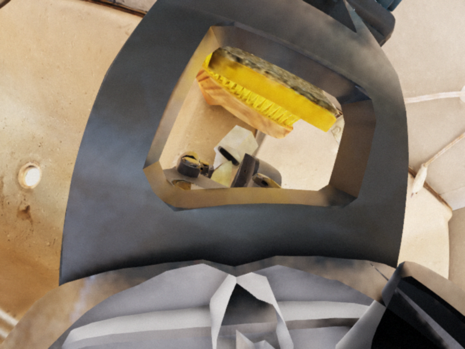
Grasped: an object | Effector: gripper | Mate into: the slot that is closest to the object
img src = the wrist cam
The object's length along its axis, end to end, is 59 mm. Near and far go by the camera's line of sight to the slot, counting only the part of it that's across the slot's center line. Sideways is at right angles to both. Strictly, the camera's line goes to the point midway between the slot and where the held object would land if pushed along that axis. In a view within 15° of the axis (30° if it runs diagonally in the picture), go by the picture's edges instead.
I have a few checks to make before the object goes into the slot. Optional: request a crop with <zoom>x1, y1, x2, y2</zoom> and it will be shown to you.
<zoom>190, 120, 290, 220</zoom>
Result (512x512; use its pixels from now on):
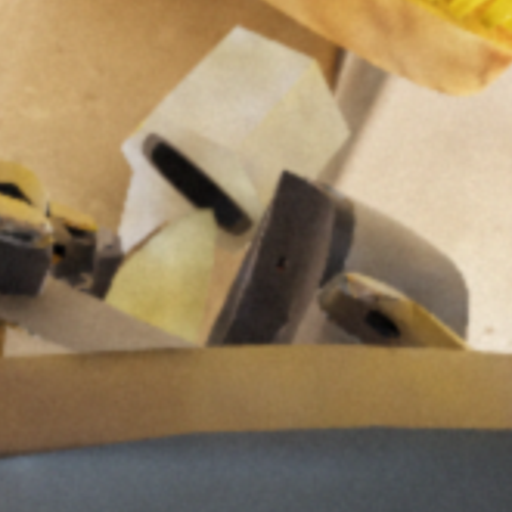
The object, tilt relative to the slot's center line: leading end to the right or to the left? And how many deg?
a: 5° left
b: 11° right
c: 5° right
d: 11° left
d
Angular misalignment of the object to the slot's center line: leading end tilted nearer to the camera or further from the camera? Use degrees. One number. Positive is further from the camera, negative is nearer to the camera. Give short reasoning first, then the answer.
Leading end at (209, 208)
10 mm back along its center line: (178, 260)
If it were straight, that would be at (172, 250)
The difference has a component of 5.3 px further from the camera
At about 3.16 px/mm, that's 5.3 / 3.16 = 1.7 mm
Its rear end leans asin(1.7 / 10) = 10° that way, so its leading end points nearer to the camera
=> -10
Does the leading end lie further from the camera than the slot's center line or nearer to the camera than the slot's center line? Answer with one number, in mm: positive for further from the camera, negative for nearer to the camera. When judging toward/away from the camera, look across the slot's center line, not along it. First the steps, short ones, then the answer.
Leading end at (209, 208), slot at (195, 186)
Gap along the axis ≈ 0.4 mm
Pushed straight in, it lands at (210, 206)
Its miss has a component of 5.2 px further from the camera
Scale that way ≈ 3.38 px/mm
Offset = 5.2 / 3.38 = 1.5 mm
=> 1.5
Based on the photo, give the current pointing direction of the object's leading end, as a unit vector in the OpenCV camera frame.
[0.46, -0.83, 0.32]
